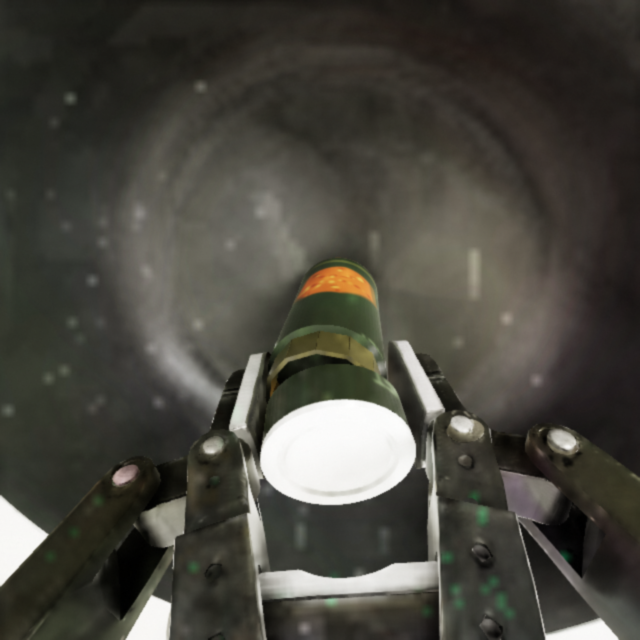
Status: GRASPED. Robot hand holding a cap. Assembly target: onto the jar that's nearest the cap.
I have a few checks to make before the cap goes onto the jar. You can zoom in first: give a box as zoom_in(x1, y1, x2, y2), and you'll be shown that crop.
zoom_in(220, 300, 470, 550)
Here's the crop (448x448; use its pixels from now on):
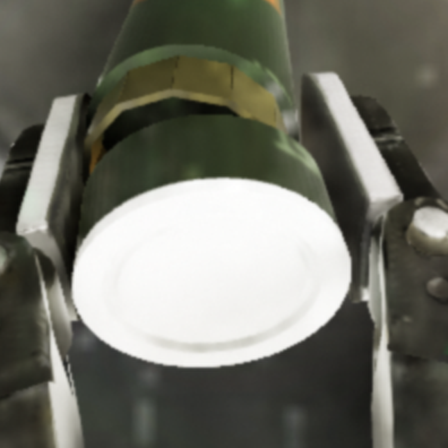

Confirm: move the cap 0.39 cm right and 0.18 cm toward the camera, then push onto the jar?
No. That move goes the wrong way. Tilt the cap's back end 9° left and 3° toward the camera, pivoting on its leading end. Move the cap 0.39 cm left and 0.18 cm toward the camera. Then guide it straight on.

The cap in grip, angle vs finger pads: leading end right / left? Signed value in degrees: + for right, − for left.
-1

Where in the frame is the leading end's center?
[204, 211]

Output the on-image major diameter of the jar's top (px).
213 px

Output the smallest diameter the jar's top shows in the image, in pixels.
165 px

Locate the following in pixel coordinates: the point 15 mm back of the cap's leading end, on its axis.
[212, 291]

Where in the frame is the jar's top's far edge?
[175, 258]

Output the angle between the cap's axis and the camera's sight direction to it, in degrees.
47°

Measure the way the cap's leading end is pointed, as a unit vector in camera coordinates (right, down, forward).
[-0.04, -0.51, 0.86]

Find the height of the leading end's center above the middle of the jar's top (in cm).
0.43 cm

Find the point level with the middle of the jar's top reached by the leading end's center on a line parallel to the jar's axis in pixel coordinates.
[206, 192]

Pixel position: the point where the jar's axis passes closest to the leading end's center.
[181, 198]

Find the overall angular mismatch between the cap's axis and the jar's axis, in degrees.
10°
